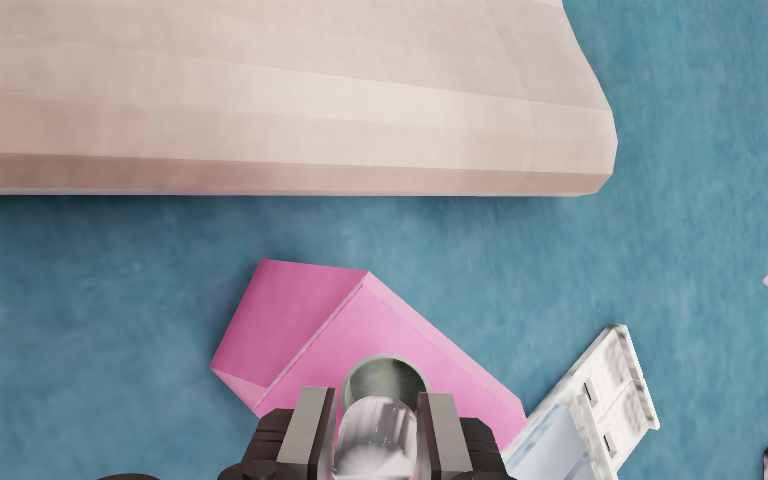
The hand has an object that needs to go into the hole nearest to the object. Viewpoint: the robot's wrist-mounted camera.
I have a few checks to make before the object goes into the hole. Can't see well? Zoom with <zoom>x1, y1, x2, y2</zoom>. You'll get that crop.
<zoom>270, 290, 460, 480</zoom>
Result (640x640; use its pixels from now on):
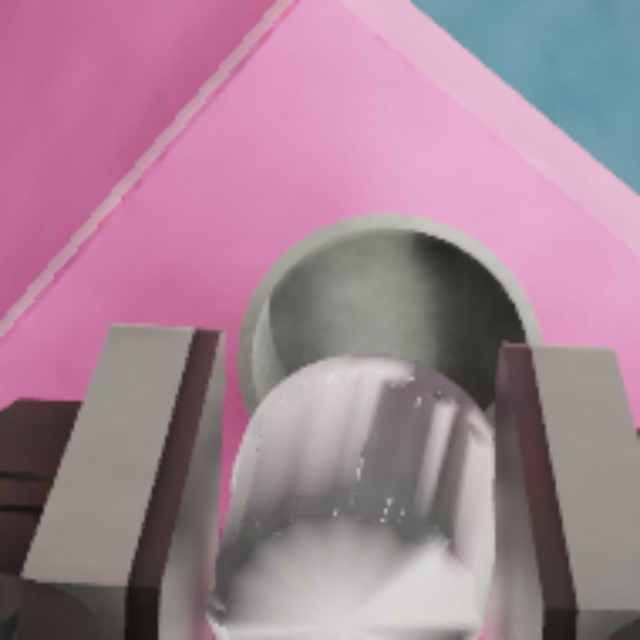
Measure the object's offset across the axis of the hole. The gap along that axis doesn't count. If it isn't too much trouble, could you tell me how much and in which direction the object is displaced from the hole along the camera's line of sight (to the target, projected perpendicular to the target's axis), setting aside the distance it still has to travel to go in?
1.6 mm away from the camera
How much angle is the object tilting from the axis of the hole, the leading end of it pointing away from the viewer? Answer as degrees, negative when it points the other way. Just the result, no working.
-4
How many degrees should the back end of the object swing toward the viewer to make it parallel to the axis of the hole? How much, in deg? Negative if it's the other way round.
4
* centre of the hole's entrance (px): (390, 363)
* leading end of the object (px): (371, 481)
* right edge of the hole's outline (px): (527, 388)
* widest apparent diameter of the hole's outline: 279 px
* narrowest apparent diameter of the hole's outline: 265 px
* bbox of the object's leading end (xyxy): [237, 353, 507, 605]
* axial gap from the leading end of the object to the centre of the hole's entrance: 1.73 cm
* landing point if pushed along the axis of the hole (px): (388, 385)
